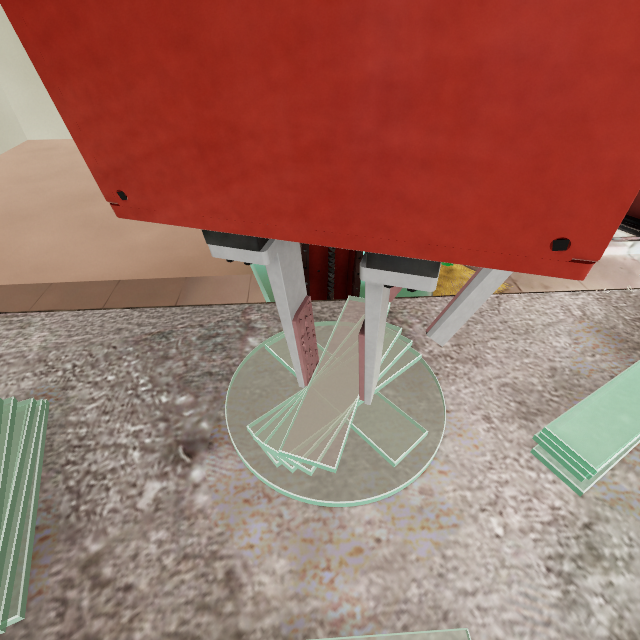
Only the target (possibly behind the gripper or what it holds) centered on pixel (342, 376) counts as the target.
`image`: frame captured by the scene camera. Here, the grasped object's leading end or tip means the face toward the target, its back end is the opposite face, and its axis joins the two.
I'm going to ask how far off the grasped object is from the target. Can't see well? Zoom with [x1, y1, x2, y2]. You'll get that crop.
[210, 260, 480, 530]
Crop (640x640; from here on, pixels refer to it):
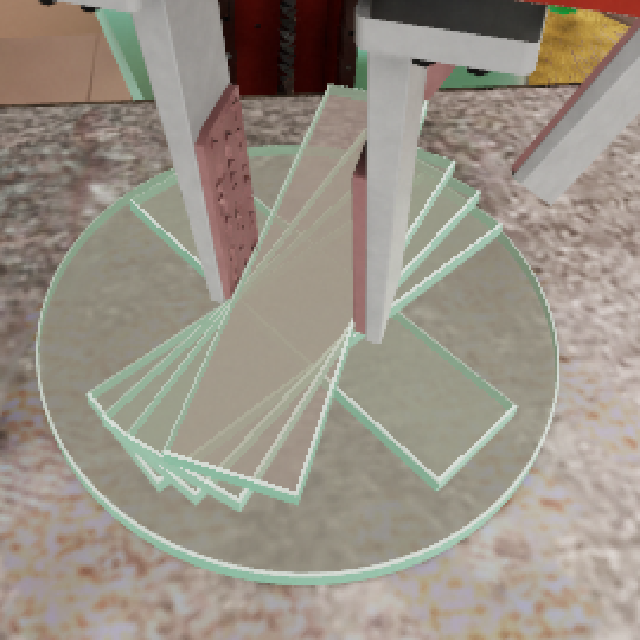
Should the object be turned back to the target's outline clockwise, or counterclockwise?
clockwise
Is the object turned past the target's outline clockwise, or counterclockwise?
counterclockwise
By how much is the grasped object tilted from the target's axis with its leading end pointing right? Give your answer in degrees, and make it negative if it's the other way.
4
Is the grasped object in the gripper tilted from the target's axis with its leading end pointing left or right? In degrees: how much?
right, 4 deg
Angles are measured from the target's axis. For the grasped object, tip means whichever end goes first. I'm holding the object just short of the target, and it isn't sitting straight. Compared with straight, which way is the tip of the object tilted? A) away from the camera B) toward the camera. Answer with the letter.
A
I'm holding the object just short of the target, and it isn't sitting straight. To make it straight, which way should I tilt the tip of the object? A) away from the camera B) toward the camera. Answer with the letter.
B
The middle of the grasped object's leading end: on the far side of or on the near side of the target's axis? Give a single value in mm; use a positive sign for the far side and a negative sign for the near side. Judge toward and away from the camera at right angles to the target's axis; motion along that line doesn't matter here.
-0.1
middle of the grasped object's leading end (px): (317, 258)
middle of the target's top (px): (313, 277)
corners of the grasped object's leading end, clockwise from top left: (329, 94), (427, 111), (298, 505), (164, 462)
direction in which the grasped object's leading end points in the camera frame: [0.08, 0.72, 0.69]
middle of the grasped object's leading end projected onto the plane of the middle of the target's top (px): (315, 277)
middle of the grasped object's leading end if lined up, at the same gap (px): (315, 258)
